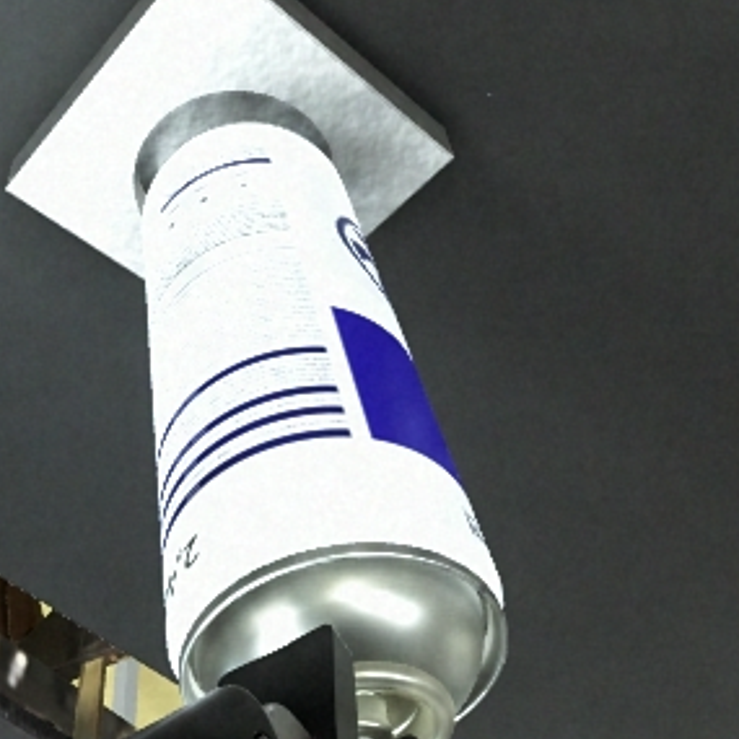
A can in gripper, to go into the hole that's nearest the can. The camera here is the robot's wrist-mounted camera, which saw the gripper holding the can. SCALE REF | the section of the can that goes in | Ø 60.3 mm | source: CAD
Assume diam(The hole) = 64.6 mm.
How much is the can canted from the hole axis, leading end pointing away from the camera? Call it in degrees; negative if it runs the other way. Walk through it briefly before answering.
If it were straight, the can would be seen about 33° from end-on
It's seen about 28° from end-on
Its back end leans 33 - 28 = 5° towards the camera, so its leading end points away from the camera
=> 5
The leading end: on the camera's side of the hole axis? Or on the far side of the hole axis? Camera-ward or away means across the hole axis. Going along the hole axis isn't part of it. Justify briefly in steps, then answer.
Leading end at (243, 213), hole at (234, 185)
Gap along the axis ≈ 25.1 mm
Pushed straight in, it lands at (242, 170)
Its miss has a component of 14.9 px towards the camera
Scale that way ≈ 2.78 px/mm
Offset = 14.9 / 2.78 = 5.4 mm
=> Camera's side
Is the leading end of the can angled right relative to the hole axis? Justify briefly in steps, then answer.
Leading end at (243, 213)
50 mm back along its center line: (263, 304)
If it were straight, that would be at (248, 317)
The difference has a component of 15.6 px right
At about 3.83 px/mm, that's 15.6 / 3.83 = 4.1 mm
Its back end leans asin(4.1 / 50) = 5° that way, so its leading end points left
=> No
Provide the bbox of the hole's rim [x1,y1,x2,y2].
[133, 90, 336, 268]
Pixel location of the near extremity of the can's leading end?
(239, 120)
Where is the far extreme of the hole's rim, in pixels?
(238, 268)
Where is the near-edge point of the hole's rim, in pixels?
(230, 90)
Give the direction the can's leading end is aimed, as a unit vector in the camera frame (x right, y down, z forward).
[-0.09, -0.61, 0.78]
